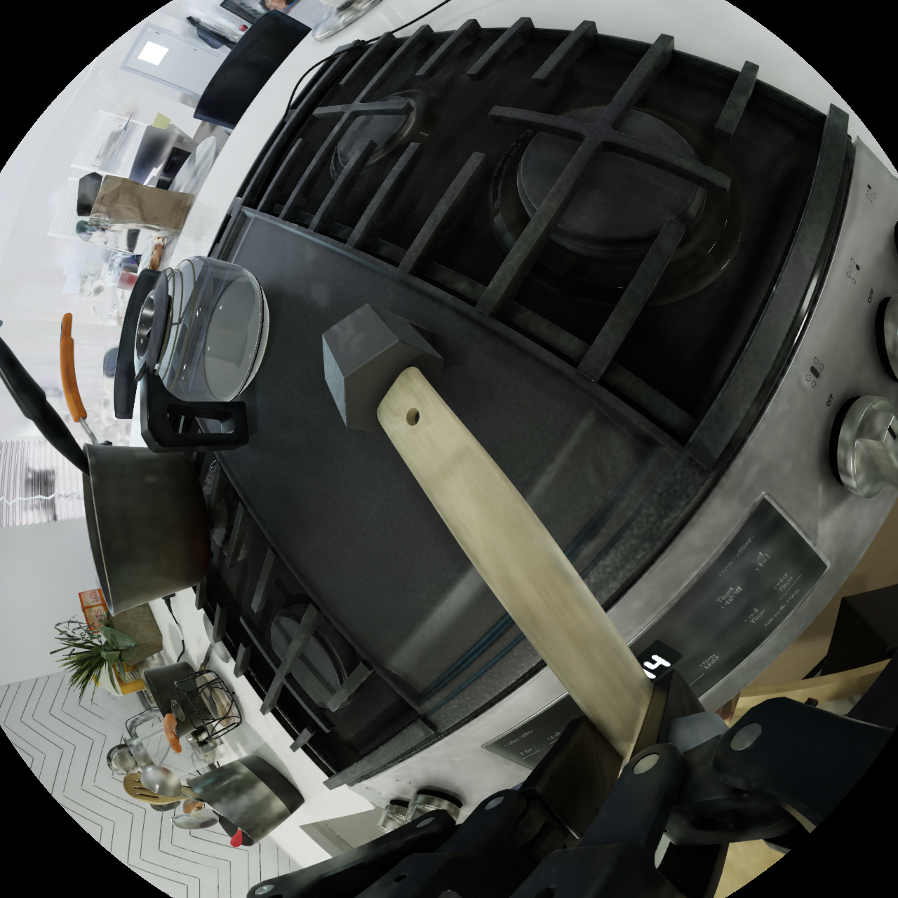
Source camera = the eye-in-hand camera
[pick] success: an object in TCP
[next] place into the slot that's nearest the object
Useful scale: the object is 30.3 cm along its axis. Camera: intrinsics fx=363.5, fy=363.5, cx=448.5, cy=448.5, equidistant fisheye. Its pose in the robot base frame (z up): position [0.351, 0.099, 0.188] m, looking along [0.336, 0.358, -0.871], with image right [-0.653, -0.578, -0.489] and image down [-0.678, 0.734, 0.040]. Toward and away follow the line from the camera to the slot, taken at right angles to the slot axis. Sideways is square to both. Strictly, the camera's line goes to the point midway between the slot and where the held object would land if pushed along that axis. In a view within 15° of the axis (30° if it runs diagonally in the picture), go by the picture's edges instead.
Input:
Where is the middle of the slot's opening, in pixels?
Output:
[395, 393]

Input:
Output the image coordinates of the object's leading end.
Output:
[393, 390]

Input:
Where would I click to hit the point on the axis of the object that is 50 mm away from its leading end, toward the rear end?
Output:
[464, 489]

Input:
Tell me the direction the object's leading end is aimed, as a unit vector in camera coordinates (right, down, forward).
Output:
[-0.52, -0.71, 0.48]

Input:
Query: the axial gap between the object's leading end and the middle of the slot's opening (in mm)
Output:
3 mm

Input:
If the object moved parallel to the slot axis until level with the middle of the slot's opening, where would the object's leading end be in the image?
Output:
[391, 386]

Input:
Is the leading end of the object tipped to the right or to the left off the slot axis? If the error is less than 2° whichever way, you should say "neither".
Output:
neither

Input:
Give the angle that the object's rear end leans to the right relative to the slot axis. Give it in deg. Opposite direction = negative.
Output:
1

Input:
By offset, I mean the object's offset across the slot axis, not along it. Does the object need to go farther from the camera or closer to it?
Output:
Farther from the camera, by 4 mm.

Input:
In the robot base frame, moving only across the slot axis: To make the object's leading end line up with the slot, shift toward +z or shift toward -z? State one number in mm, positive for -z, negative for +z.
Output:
4

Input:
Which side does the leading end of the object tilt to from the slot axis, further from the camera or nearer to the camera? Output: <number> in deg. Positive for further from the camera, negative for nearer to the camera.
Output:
-7

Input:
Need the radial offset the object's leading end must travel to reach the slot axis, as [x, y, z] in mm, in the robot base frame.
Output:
[-1.1, 2.3, -3.6]

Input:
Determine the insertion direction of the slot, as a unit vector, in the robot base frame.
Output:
[0.95, 0.00, -0.30]

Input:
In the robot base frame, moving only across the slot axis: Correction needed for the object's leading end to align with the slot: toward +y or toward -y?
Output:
+y

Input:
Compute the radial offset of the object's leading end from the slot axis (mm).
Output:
4 mm
